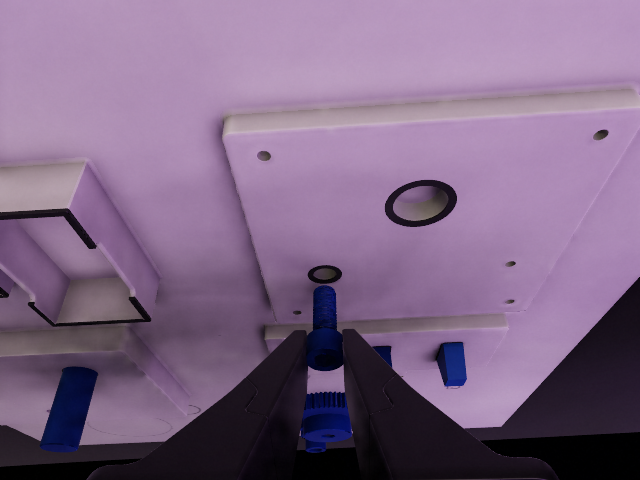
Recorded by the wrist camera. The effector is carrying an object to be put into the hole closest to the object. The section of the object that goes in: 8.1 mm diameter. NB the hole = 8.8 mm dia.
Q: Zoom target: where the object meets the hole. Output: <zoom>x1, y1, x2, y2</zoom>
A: <zoom>250, 240, 390, 380</zoom>
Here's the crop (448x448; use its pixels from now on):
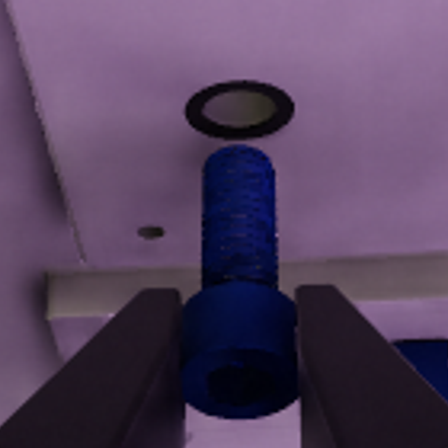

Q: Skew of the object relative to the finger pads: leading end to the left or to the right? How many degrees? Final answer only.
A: 0°

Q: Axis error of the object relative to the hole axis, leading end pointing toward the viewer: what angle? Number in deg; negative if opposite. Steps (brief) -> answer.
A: Leading end at (239, 169)
20 mm back along its center line: (239, 315)
If it were straight, that would be at (245, 336)
The difference has a component of 16.6 px toward the viewer
At about 4.09 px/mm, that's 16.6 / 4.09 = 4.1 mm
Its tail end leans asin(4.1 / 20) = 12° that way, so its leading end points away from the viewer
Final answer: -12

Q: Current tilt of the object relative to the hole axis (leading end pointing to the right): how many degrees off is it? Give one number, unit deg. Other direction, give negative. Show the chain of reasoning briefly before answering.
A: Leading end at (239, 169)
20 mm back along its center line: (239, 315)
If it were straight, that would be at (245, 336)
The difference has a component of 4.8 px to the left
At about 9.68 px/mm, that's 4.8 / 9.68 = 0.5 mm
Its tail end leans asin(0.5 / 20) = 1° that way, so its leading end points to the right
Final answer: 1

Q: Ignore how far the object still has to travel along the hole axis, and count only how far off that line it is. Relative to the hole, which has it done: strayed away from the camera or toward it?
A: toward
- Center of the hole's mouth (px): (239, 111)
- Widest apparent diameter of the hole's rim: 75 px
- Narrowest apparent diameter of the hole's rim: 40 px
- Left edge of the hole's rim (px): (201, 112)
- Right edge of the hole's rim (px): (277, 109)
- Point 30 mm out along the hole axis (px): (249, 350)
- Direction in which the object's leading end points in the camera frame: [0.00, -0.66, 0.75]
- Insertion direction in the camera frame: [-0.03, -0.80, 0.60]
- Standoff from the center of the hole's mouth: 9.9 mm
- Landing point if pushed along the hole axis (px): (236, 95)
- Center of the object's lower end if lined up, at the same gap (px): (242, 184)
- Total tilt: 12°
